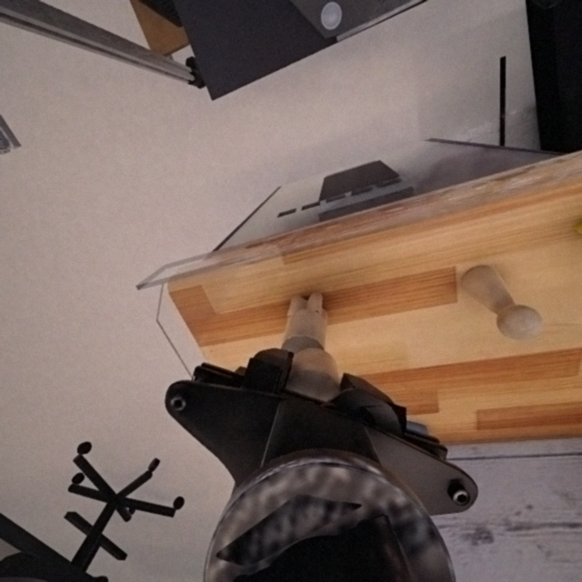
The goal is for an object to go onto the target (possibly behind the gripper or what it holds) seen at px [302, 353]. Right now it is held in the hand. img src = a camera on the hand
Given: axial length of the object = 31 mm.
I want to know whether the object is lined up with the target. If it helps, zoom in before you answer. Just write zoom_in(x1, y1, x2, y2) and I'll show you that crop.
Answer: zoom_in(240, 310, 370, 440)
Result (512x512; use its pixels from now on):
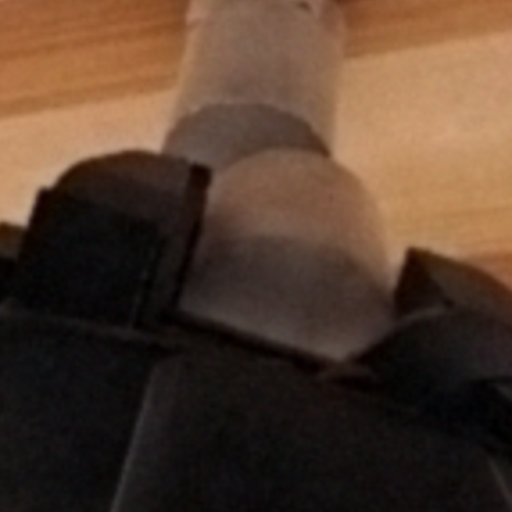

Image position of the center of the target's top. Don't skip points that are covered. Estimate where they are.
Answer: (246, 170)

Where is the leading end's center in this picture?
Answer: (289, 236)

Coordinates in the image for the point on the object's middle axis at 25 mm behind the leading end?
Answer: (282, 322)

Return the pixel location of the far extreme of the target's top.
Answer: (239, 235)

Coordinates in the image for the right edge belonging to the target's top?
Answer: (334, 182)

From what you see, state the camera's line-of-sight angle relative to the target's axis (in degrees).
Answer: 42°

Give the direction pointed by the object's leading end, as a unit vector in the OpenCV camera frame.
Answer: [0.12, -0.17, 0.98]

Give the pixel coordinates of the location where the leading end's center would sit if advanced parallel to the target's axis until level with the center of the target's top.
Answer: (295, 176)

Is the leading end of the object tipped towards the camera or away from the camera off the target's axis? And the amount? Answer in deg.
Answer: Away, 19°

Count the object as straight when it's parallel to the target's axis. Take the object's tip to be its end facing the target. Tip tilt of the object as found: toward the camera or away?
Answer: As found, the tip is tilted 19° away from the camera.
